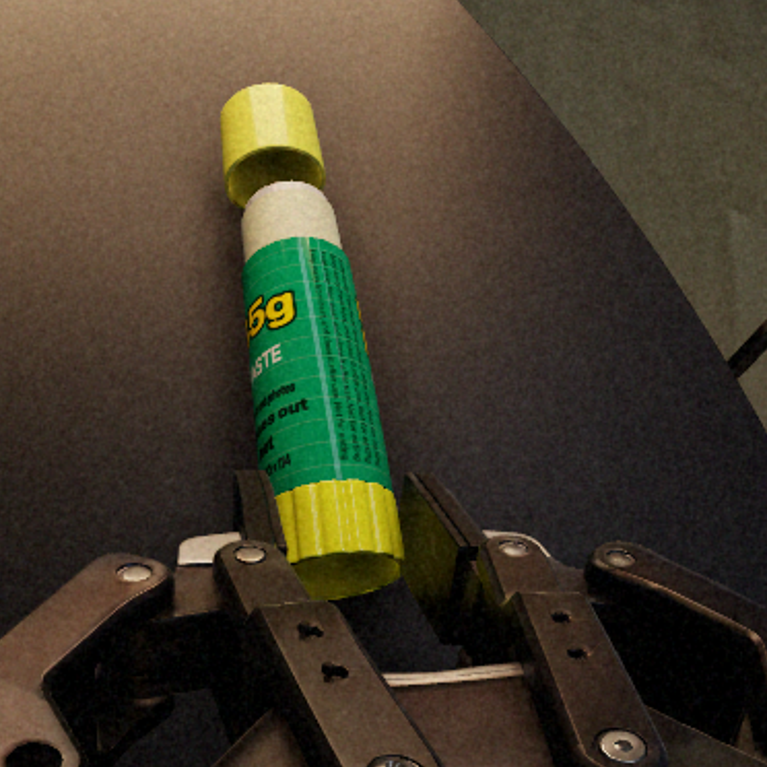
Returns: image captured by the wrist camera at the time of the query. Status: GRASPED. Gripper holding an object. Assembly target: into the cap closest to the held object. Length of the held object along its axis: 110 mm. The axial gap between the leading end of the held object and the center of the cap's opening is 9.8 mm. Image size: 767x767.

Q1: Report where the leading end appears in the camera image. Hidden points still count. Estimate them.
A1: [286, 211]

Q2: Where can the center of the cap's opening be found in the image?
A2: [275, 183]

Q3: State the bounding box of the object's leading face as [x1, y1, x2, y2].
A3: [243, 179, 328, 241]

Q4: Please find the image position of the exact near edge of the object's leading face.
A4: [282, 180]

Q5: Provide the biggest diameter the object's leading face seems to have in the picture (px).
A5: 85 px

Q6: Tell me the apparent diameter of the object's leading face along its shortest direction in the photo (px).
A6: 61 px

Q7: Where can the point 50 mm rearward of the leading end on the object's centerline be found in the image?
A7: [307, 350]

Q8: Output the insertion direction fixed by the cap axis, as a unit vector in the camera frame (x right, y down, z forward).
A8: [-0.02, -0.85, 0.53]

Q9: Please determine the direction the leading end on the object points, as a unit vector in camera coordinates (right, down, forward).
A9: [-0.03, -0.82, 0.58]

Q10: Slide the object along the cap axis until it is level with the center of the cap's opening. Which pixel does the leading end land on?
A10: [283, 187]

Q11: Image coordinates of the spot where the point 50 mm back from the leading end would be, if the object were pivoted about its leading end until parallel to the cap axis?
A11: [304, 357]

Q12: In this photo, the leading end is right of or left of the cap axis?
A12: Right

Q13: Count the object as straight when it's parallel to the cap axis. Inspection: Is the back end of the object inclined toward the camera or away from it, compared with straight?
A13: The back end is inclined 3° toward the camera.

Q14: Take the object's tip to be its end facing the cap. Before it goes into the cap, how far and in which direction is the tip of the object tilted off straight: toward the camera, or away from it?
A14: 3° away from the camera

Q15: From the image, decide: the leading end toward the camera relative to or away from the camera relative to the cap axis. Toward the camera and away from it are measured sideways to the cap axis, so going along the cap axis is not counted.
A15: Away

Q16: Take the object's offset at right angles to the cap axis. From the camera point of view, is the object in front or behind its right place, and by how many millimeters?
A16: Behind, 2.2 mm
